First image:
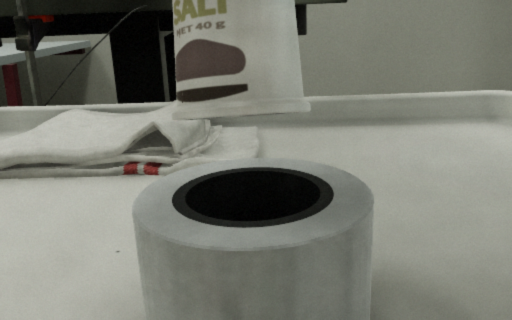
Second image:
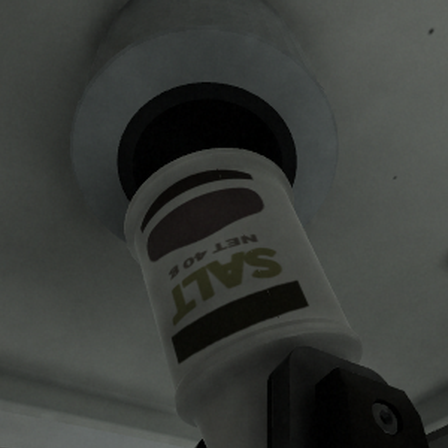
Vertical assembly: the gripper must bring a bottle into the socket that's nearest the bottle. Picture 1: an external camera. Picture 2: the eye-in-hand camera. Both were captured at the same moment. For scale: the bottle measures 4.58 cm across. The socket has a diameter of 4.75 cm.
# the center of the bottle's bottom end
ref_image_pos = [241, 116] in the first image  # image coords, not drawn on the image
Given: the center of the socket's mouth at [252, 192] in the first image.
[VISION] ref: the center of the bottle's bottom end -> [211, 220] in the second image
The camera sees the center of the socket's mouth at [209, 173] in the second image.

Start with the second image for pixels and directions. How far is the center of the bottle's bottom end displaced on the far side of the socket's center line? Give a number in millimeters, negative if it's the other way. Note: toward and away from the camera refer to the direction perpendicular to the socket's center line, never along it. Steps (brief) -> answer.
The second image: leading end at [211, 220], socket at [209, 173]
The first image: leading end at [241, 116], socket at [252, 192]
Let g be the gap along the axis, d the offset away from the second image's camera, and s the offset to the right in the second image
s ≈ -0.4 mm
In the second image it looks 12.3 mm out along the axis: 0.54 g + 0.84 d = 12.3
In the first image it looks 25.5 mm out along the axis: 0.93 g + 0.21 d + 0.3 s = 25.5
Solving: g = 28.4 mm, d = -3.6 mm
Answer: -3.6
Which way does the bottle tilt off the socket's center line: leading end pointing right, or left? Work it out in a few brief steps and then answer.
Leading end at [211, 220]
30 mm back along its center line: [244, 309]
If it were straight, that would be at [217, 305]
The difference has a component of 26.7 px right
At about 4.42 px/mm, that's 26.7 / 4.42 = 6.0 mm
Its back end leans asin(6.0 / 30) = 12° that way, so its leading end points left
Answer: left
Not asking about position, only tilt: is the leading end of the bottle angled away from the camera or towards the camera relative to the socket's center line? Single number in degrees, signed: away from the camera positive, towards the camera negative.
-6
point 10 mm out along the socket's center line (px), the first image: [251, 166]
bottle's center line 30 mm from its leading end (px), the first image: [235, 24]
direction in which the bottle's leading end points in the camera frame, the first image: [0.07, 0.99, 0.08]
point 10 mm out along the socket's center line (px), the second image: [210, 191]
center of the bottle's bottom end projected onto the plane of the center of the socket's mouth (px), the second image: [207, 164]
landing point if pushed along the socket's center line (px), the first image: [245, 195]
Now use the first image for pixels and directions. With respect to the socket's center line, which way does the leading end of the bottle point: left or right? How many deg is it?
right, 1°
